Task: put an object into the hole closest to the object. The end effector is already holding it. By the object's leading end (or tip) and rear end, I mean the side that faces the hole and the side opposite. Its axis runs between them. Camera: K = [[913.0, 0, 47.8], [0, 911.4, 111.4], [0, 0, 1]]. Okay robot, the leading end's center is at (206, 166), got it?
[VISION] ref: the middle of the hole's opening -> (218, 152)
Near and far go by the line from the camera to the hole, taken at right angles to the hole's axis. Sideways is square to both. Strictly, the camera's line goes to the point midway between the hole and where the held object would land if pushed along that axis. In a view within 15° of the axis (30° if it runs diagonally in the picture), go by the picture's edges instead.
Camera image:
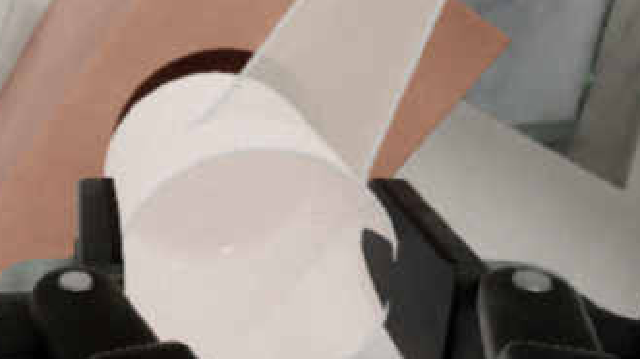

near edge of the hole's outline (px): (176, 59)
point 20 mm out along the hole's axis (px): (236, 190)
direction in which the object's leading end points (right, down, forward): [0.00, -0.34, 0.94]
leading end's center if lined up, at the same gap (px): (221, 157)
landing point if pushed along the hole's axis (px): (204, 161)

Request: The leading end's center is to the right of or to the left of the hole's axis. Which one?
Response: left

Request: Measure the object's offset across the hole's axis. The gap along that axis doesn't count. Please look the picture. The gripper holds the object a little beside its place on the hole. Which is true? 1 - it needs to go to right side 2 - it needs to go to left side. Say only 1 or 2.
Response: 1

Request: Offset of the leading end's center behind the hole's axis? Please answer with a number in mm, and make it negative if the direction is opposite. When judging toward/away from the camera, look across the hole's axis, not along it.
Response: 0.6
